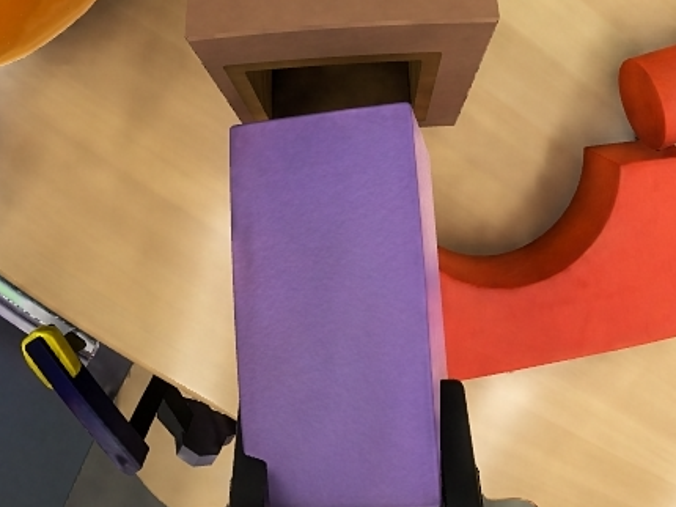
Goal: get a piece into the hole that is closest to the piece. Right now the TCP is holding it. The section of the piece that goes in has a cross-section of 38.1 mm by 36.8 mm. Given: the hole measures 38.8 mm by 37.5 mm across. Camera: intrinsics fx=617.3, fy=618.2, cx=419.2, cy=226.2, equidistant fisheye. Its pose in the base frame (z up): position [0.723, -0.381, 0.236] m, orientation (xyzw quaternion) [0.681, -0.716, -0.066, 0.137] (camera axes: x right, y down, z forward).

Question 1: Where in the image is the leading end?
(338, 139)
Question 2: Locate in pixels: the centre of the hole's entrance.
(338, 96)
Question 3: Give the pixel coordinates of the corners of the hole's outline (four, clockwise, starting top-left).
(243, 71), (422, 59), (412, 117), (272, 126)
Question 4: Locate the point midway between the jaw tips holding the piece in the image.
(352, 400)
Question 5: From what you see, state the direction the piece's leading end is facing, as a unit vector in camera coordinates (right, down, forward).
[-0.08, -0.99, 0.15]
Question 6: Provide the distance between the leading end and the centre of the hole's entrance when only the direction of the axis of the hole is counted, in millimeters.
12.6
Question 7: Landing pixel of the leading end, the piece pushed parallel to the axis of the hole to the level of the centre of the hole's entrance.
(336, 85)
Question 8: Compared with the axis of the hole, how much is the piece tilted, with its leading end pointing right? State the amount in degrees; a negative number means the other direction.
0
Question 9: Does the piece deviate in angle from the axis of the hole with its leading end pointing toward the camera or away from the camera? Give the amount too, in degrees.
1° away
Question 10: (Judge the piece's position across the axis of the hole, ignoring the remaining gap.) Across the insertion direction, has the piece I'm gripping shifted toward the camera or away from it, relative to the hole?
It has shifted toward the camera.
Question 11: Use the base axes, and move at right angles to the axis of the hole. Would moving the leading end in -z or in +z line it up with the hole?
-z
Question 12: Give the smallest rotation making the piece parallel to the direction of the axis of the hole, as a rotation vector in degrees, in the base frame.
[0, -1, 0]
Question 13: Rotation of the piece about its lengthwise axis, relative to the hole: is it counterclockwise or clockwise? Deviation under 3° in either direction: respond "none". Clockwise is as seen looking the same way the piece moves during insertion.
counterclockwise
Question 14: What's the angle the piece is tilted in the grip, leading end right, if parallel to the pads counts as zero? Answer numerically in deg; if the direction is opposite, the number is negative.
-2
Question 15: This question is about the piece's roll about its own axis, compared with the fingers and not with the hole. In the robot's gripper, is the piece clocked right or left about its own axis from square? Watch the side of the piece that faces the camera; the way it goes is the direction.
left
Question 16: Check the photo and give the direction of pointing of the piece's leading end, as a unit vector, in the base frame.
[0.90, 0.00, -0.43]
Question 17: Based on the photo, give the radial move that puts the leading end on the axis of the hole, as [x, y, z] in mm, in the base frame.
[-3.0, 0.0, -6.5]
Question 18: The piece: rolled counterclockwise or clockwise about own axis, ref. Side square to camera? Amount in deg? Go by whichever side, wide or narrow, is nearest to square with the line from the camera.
12° counterclockwise
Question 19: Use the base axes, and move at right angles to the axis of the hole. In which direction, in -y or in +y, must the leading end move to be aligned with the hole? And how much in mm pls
0.0 mm
